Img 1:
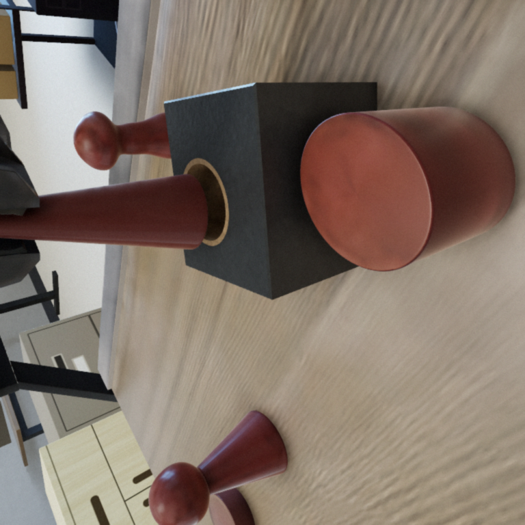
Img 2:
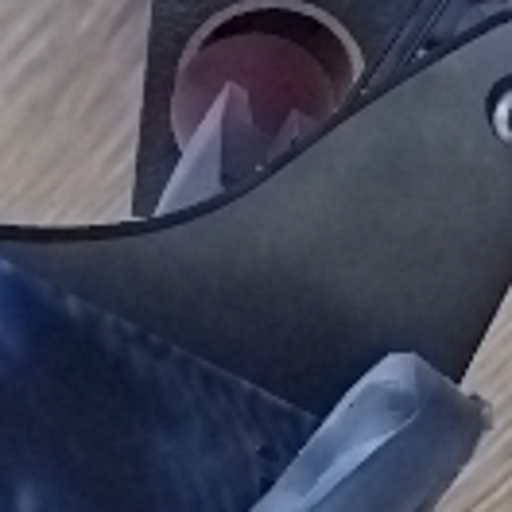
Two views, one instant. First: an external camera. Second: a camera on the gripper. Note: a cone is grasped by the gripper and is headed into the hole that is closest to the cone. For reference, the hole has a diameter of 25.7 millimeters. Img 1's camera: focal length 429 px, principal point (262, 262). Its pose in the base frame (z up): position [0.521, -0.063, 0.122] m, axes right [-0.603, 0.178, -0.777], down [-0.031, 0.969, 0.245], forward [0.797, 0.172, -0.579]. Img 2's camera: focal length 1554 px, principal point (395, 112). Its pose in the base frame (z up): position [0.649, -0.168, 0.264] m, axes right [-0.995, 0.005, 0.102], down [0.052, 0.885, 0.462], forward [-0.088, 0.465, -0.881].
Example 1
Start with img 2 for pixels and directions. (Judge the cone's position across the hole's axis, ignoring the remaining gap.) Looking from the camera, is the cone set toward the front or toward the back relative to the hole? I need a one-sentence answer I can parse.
It is set toward the back.
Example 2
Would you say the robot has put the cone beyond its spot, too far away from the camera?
Yes
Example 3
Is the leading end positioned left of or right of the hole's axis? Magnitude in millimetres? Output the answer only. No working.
left, 3.0 mm
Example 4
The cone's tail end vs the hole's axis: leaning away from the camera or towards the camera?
towards
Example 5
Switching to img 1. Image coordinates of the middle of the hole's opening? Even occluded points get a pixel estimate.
(203, 203)
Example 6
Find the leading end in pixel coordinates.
(189, 212)
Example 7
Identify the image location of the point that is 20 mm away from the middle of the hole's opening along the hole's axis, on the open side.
(147, 213)
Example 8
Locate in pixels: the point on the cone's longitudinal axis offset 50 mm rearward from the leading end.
(18, 219)
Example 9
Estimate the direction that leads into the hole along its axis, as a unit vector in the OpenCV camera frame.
[0.78, -0.25, 0.58]
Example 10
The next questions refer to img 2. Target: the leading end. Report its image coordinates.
(253, 110)
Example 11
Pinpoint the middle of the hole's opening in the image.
(271, 84)
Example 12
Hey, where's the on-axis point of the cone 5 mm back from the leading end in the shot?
(254, 121)
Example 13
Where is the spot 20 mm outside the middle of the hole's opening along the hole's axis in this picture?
(276, 147)
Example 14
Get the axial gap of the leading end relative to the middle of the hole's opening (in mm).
4.4 mm
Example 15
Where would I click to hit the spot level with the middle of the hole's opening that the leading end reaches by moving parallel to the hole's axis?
(253, 97)
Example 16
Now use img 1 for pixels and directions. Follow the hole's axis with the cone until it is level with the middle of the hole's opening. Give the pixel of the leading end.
(200, 209)
